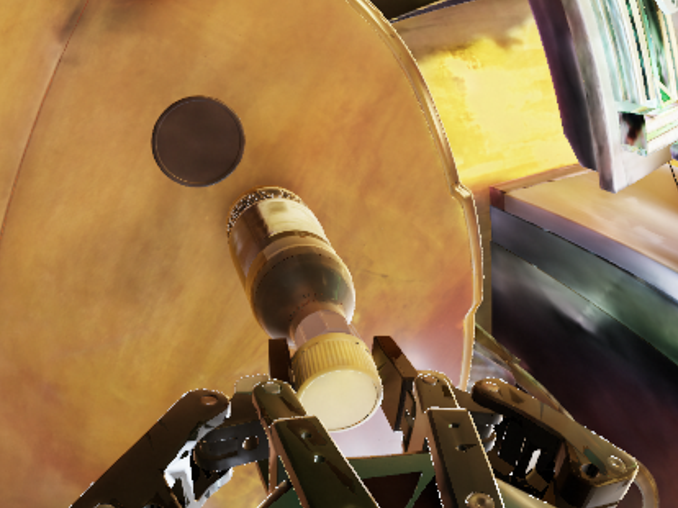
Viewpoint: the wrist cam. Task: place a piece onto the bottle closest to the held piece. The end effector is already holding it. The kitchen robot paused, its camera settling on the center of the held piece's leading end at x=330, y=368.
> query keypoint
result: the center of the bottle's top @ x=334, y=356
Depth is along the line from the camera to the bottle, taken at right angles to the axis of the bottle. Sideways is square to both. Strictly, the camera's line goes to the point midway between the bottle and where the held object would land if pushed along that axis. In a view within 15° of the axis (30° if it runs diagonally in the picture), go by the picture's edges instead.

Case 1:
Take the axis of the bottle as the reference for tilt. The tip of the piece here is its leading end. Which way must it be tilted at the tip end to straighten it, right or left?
left
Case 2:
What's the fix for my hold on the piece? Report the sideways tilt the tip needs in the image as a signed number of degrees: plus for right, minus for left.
-7°
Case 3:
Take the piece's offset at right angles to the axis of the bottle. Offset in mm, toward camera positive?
2.1 mm
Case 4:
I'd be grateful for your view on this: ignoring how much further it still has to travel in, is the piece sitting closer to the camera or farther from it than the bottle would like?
closer
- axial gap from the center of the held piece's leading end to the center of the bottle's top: 9.0 mm
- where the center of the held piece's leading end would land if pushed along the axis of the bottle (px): x=324, y=356
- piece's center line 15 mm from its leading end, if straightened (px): x=341, y=391
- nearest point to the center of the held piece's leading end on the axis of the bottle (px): x=340, y=368
